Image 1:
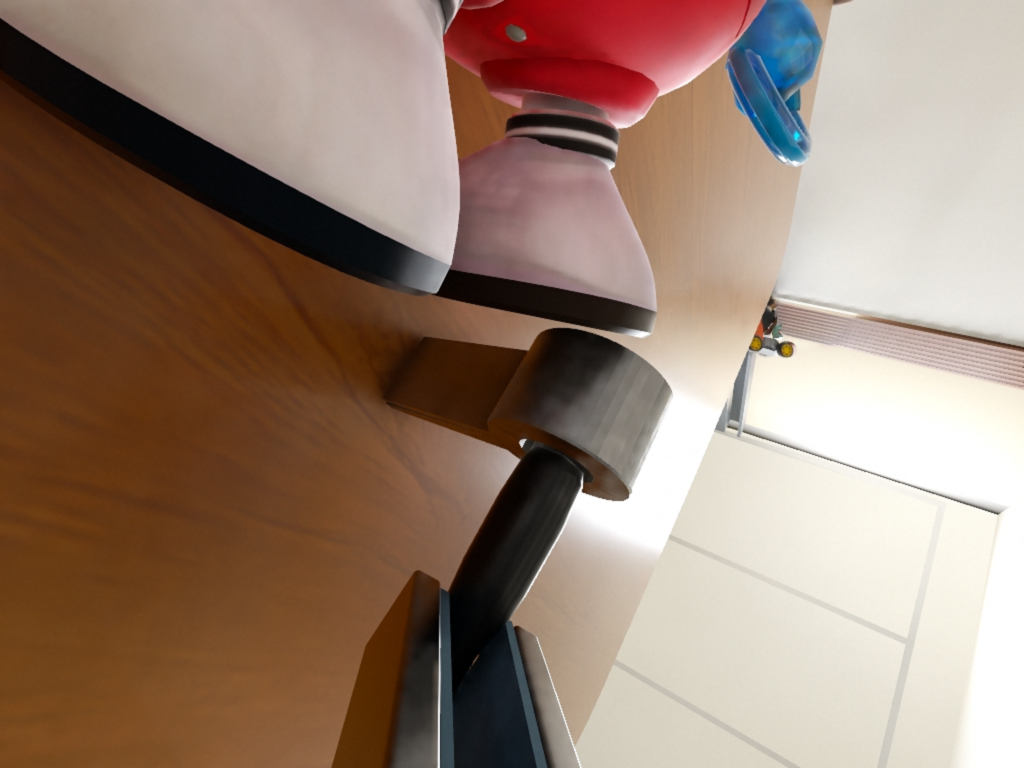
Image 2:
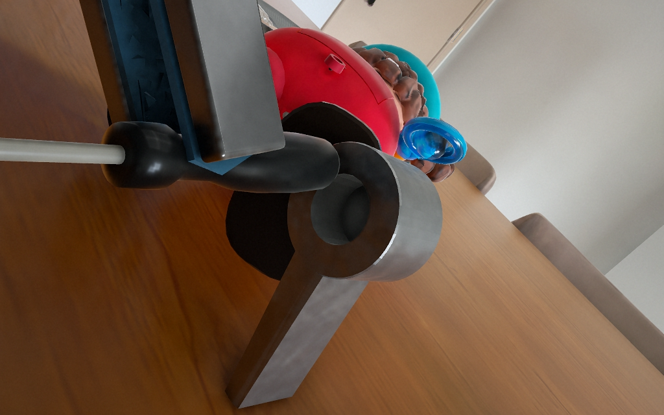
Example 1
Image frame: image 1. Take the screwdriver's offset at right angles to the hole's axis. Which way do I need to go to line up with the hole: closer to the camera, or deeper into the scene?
Deeper into the scene.
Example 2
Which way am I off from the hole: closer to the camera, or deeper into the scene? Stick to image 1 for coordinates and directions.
Closer to the camera.
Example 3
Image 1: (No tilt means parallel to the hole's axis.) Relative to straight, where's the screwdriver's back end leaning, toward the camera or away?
It's leaning away from the camera.
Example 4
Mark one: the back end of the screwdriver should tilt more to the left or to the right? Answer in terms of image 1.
right
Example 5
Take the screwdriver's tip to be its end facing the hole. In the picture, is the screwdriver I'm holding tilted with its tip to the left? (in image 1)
No
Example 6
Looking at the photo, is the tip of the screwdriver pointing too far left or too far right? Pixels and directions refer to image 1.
It's pointing too far right.
